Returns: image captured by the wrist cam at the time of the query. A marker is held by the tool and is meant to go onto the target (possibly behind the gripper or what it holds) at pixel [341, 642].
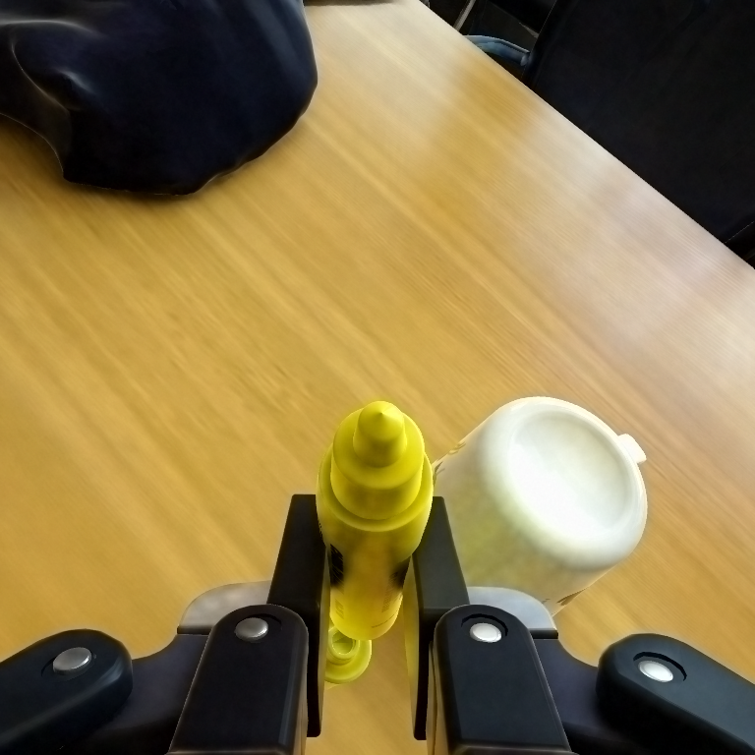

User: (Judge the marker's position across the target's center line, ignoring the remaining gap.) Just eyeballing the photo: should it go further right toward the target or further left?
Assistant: It should go further left.
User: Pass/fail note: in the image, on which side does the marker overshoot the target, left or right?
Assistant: Right
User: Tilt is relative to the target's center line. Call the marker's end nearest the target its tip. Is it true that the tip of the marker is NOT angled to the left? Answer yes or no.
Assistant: yes
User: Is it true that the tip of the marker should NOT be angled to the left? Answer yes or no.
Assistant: no
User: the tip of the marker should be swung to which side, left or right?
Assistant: left
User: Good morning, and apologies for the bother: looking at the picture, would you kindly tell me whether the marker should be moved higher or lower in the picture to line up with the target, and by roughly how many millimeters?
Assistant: Lower, by 7.6 mm
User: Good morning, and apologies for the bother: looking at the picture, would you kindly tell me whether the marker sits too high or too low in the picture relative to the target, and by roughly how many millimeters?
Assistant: Too high, by 7.6 mm
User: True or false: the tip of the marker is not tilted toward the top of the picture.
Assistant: False
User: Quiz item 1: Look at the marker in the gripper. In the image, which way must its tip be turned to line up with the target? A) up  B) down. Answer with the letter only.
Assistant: B
